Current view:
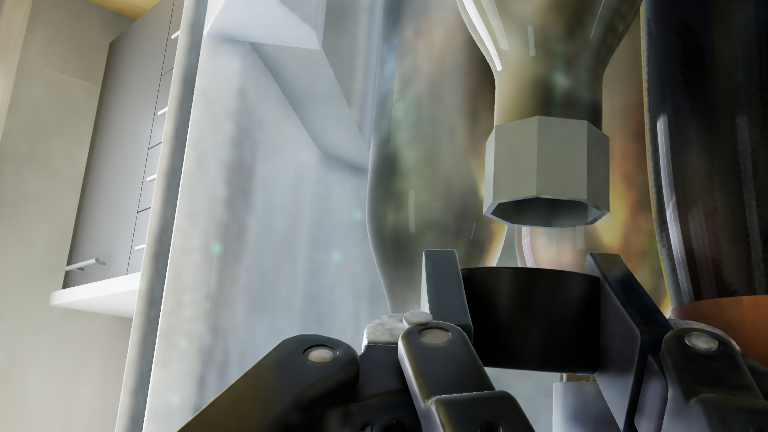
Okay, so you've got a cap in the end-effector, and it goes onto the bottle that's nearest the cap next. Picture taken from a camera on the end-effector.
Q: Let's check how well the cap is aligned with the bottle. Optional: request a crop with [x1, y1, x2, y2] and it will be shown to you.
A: [380, 122, 690, 432]
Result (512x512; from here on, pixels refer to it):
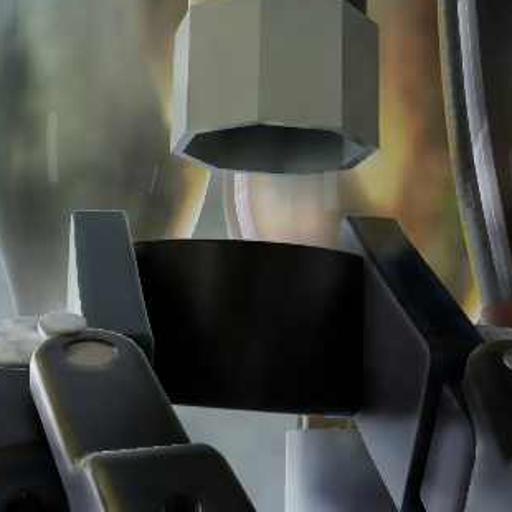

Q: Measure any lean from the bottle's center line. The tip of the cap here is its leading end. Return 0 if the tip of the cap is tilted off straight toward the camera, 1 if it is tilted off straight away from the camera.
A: 0

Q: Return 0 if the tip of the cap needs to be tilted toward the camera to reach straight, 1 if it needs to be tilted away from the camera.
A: 1

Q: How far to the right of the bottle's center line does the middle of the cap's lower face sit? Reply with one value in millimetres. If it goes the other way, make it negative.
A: -3.2

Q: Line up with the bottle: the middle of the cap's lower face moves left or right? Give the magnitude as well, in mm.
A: right, 3.2 mm

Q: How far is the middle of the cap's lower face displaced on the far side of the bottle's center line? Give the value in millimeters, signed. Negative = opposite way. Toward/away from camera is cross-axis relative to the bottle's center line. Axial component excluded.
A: 7.5

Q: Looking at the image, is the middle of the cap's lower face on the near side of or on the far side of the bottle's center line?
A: far side

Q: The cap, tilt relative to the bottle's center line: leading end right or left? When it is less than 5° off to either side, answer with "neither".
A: neither

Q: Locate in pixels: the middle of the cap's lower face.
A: (243, 251)

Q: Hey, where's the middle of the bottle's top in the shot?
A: (270, 151)

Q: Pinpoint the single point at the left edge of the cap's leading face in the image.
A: (123, 245)

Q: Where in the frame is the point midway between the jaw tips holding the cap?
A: (223, 282)

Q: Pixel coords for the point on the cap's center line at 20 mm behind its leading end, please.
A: (237, 409)

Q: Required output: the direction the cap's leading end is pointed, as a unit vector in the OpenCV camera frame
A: [0.07, -0.98, 0.16]

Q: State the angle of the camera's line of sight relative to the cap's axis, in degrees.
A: 85°

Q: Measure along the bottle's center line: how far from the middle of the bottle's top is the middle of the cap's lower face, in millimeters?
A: 11.3 mm

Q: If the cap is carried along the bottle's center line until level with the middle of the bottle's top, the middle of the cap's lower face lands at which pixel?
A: (244, 166)
